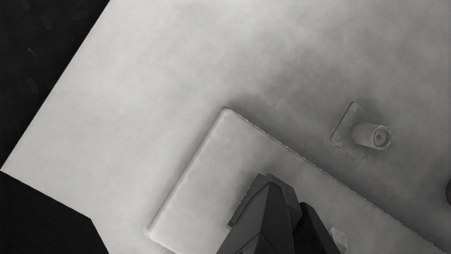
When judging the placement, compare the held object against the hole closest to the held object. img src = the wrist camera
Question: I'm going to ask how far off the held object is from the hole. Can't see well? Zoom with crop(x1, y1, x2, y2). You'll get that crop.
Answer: crop(170, 80, 320, 230)
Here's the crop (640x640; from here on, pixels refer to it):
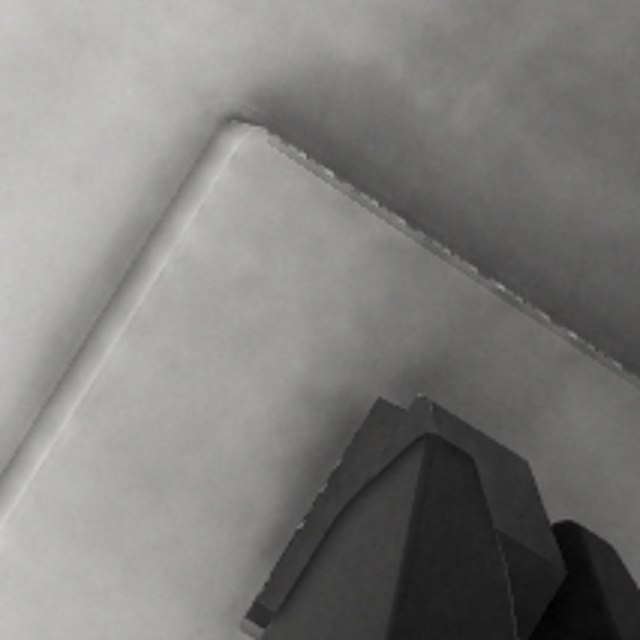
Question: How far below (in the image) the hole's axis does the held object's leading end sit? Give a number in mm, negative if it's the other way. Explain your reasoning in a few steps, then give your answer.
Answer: Leading end at [351, 517], hole at [340, 544]
Gap along the axis ≈ 2.7 mm
Pushed straight in, it lands at [340, 509]
Its miss has a component of 34.8 px up in the image
Scale that way ≈ 12.16 px/mm
Offset = 34.8 / 12.16 = 2.9 mm
Answer: -2.9
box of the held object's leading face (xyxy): [257, 396, 444, 638]
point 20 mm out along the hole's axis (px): [434, 612]
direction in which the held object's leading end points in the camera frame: [-0.30, -0.10, 0.95]
